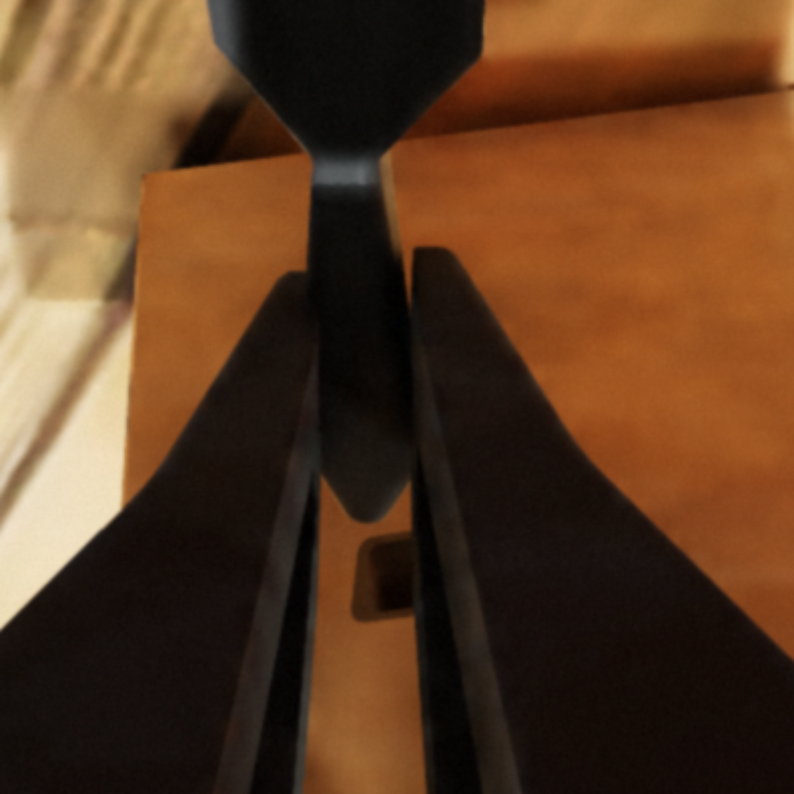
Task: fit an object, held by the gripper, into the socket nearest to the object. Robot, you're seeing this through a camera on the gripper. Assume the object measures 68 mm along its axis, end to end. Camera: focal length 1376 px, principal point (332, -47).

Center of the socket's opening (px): (415, 571)
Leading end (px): (372, 506)
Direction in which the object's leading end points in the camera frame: [0.05, 0.84, 0.54]
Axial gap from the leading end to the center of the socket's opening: 16.2 mm
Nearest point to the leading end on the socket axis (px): (403, 464)
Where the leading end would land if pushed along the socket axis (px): (387, 613)
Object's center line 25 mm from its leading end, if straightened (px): (344, 305)
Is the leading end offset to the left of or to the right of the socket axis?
Left
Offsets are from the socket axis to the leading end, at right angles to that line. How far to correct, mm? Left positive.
-3.2 mm
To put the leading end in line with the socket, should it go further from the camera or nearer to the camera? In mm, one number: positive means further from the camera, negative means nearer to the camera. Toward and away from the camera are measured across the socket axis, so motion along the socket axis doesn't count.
3.8
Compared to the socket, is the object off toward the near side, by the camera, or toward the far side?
Toward the near side, 3.8 mm.
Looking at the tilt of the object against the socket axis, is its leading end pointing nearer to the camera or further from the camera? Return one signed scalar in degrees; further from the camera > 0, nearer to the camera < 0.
1
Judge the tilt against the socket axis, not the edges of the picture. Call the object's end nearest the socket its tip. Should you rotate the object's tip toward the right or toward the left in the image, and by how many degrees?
Toward the right, 3°
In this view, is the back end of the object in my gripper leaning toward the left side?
No
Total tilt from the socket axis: 3°
